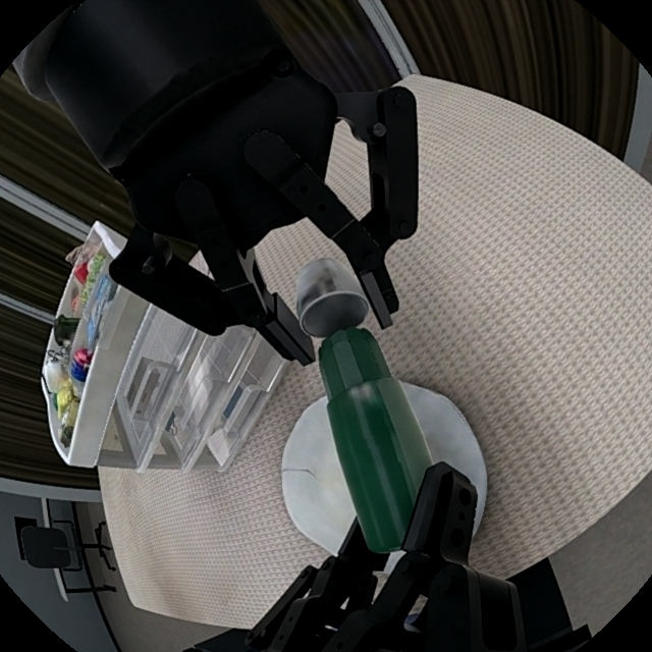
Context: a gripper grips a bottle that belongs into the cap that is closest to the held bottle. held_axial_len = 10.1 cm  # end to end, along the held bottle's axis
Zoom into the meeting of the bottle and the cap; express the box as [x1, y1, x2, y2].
[160, 210, 550, 600]
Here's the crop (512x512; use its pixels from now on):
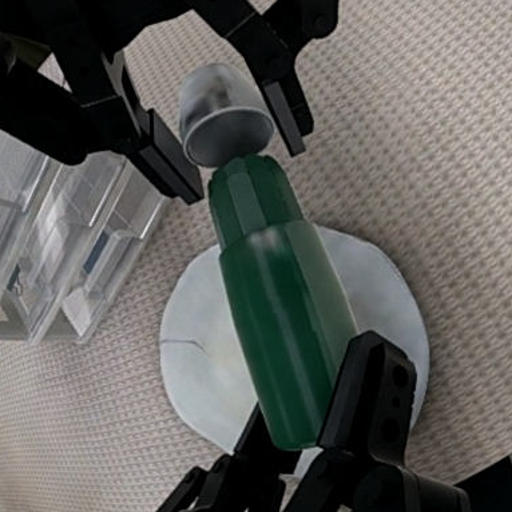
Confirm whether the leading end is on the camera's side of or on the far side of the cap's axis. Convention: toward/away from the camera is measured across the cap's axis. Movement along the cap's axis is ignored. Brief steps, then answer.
Leading end at (243,176), cap at (230,141)
Gap along the axis ≈ 12.9 mm
Pushed straight in, it lands at (235,151)
Its miss has a component of 11.0 px away from the camera
Scale that way ≈ 1.44 px/mm
Offset = 11.0 / 1.44 = 7.6 mm
=> far side
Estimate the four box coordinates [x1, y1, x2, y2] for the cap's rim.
[189, 111, 271, 167]
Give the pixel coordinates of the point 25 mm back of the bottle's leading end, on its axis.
(262,230)
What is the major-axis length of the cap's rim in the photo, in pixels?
85
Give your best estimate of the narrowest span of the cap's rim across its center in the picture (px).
52
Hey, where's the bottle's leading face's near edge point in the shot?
(236,155)
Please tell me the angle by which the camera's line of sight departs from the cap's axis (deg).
53
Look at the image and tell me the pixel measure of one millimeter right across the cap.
2.5
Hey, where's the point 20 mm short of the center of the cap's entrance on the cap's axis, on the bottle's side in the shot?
(244,181)
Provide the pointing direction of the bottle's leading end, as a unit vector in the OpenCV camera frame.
[-0.25, -0.77, 0.58]
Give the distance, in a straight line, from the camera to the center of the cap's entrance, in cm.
15.0 cm
